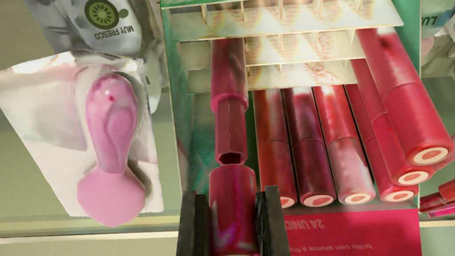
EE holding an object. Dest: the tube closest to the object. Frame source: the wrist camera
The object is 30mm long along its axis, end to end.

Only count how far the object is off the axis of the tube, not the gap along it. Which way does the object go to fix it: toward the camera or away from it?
Away from the camera, 3 mm.

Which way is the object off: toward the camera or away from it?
Toward the camera, 3 mm.
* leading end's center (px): x=232, y=174
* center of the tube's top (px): x=231, y=159
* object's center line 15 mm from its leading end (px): x=233, y=213
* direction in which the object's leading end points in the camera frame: [-0.03, -0.81, 0.58]
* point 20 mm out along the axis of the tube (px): x=232, y=207
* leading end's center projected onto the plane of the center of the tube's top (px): x=231, y=154
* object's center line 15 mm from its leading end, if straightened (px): x=233, y=213
